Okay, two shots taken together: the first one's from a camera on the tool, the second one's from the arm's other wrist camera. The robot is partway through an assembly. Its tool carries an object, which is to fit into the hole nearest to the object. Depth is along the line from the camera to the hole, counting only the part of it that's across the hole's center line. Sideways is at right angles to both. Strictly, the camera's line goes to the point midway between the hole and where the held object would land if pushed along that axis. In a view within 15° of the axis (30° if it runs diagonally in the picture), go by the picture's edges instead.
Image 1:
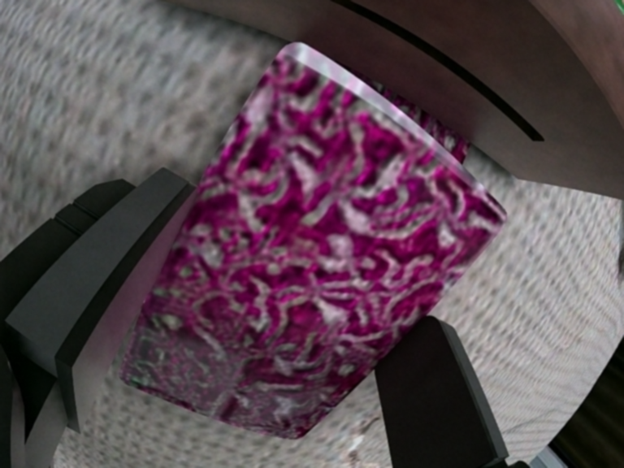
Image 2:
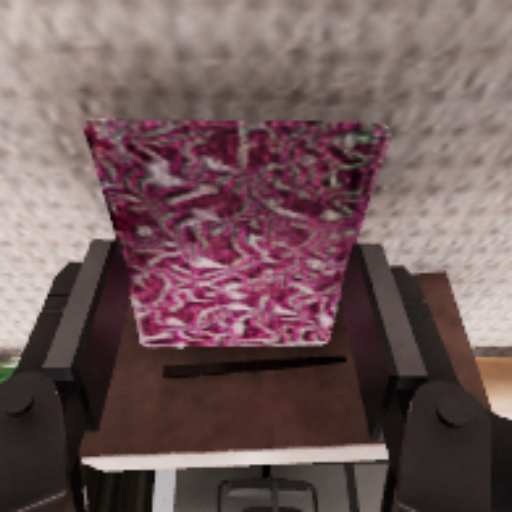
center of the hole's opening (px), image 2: [252, 367]
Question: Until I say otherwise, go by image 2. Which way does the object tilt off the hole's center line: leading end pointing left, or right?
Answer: left
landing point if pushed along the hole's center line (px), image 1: [450, 72]
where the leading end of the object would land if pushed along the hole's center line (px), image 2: [241, 360]
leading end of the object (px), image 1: [427, 133]
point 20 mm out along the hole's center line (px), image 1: [404, 155]
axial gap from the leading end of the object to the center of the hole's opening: 13.7 mm
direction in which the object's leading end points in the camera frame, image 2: [0.02, 0.72, 0.70]
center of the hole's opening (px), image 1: [443, 58]
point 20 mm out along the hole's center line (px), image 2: [243, 346]
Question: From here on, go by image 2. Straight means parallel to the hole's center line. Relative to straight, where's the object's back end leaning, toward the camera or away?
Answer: It's leaning away from the camera.
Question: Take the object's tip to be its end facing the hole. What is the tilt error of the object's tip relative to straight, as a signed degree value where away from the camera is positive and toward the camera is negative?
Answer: -3.1°
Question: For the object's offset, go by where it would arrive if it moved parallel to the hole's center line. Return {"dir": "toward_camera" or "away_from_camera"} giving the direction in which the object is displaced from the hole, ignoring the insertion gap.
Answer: {"dir": "away_from_camera"}
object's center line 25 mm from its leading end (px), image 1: [348, 245]
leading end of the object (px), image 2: [234, 345]
